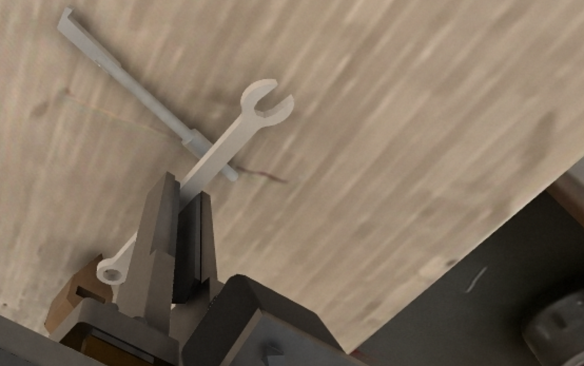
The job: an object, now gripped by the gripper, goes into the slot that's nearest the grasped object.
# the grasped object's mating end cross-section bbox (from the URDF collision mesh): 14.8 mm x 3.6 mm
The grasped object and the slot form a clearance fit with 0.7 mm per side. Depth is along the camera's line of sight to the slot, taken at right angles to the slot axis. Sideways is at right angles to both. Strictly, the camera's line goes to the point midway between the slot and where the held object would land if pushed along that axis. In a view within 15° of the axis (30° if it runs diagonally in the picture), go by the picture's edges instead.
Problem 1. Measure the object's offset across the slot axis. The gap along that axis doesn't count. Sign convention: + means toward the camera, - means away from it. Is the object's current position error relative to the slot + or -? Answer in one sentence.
The error is +.
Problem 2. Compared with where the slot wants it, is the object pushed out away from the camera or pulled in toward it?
Pulled in
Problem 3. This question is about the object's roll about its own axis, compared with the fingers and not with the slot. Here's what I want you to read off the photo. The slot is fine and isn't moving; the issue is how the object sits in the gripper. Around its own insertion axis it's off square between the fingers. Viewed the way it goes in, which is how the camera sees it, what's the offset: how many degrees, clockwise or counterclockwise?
6.0 degrees counterclockwise
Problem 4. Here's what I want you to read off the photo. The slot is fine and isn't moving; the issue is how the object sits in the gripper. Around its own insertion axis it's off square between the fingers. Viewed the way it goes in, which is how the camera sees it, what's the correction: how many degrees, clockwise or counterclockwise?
6.0 degrees clockwise
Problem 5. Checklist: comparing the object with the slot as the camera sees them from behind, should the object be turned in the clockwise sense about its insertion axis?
Yes
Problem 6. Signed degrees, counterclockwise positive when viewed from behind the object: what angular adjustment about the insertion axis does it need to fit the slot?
-6.1
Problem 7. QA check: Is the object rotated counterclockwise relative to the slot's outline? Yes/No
Yes
